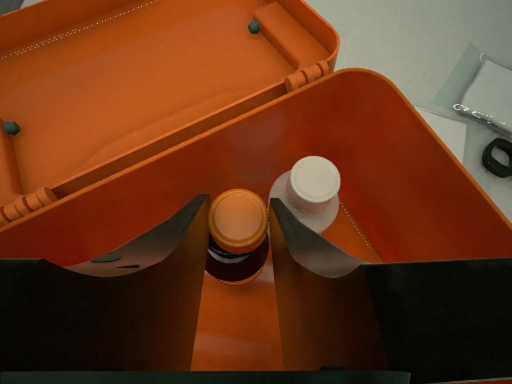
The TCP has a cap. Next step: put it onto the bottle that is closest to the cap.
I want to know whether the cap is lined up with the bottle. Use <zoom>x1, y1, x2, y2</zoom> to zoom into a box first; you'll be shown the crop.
<zoom>170, 170, 280, 280</zoom>
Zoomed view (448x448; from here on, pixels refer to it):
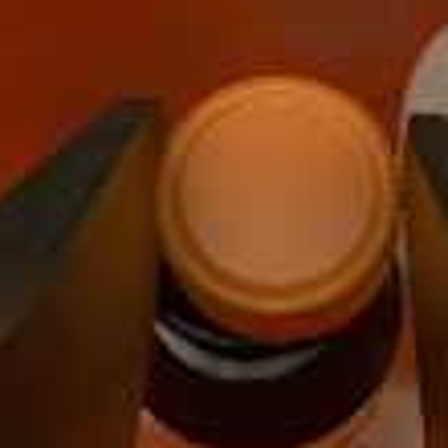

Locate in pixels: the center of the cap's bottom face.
(282, 223)

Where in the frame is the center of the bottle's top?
(241, 250)

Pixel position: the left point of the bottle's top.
(144, 249)

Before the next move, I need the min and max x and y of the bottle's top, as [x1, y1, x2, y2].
[145, 158, 336, 346]

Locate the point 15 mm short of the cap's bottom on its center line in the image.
(277, 194)

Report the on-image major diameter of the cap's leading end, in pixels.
234 px

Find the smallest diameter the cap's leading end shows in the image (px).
227 px

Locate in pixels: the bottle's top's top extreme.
(243, 157)

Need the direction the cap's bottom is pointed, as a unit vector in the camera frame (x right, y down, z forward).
[-0.01, 0.32, 0.95]

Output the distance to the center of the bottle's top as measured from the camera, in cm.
16.3 cm

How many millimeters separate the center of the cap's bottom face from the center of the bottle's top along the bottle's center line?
Can't tell exactly from nearly end-on: probably 0 to 5 mm. A look from the side would settle it.

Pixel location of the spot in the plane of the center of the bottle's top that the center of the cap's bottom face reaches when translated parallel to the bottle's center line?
(282, 227)

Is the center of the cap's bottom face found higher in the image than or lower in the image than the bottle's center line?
higher

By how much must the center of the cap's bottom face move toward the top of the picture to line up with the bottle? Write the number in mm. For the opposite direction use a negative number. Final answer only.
-3.0
